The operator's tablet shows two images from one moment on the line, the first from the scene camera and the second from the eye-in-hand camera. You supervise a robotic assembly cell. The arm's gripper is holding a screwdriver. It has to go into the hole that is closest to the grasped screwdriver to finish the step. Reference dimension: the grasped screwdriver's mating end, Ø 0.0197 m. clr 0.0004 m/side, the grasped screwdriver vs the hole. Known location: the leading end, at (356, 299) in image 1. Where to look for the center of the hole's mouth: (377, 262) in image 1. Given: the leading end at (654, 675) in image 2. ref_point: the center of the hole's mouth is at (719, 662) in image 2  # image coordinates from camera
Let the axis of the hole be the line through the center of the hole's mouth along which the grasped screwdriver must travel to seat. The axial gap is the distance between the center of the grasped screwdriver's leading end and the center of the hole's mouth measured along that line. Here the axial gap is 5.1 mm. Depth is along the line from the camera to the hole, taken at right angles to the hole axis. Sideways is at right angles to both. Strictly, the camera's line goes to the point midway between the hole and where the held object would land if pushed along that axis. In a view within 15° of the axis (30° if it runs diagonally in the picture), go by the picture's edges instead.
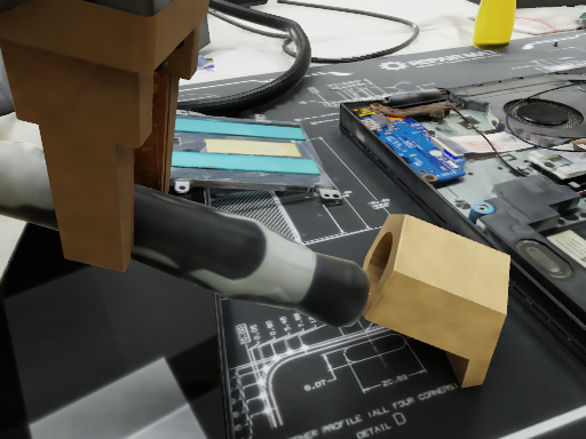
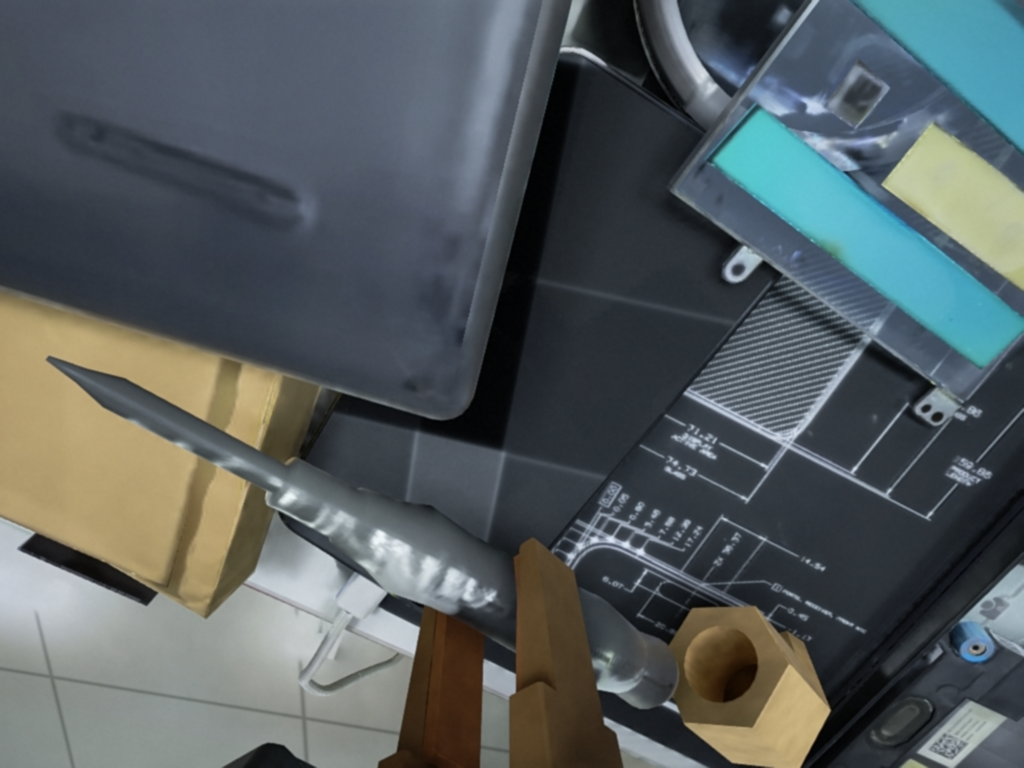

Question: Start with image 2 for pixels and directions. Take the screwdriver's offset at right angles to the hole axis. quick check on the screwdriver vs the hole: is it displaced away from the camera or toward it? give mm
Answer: away from the camera, 9.4 mm
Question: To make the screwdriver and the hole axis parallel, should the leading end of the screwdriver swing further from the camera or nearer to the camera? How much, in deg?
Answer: 0°
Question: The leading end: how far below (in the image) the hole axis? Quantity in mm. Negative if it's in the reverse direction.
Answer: 14.5
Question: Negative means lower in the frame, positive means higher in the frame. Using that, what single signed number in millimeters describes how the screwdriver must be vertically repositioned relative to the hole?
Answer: +14.5 mm
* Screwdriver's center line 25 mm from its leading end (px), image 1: (271, 269)
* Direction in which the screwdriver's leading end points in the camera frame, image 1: [0.92, 0.35, 0.18]
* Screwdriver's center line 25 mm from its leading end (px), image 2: (601, 648)
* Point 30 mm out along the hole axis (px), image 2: (670, 614)
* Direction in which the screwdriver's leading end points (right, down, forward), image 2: [0.66, 0.52, 0.54]
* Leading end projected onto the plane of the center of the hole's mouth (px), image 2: (662, 682)
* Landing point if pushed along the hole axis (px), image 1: (373, 305)
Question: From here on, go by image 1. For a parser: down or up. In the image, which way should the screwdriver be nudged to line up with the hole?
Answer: up
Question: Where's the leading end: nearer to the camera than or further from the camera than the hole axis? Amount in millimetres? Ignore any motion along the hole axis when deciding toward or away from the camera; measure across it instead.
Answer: 12.6 mm nearer
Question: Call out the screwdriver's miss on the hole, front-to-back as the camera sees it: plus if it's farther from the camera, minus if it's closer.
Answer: -12.6 mm
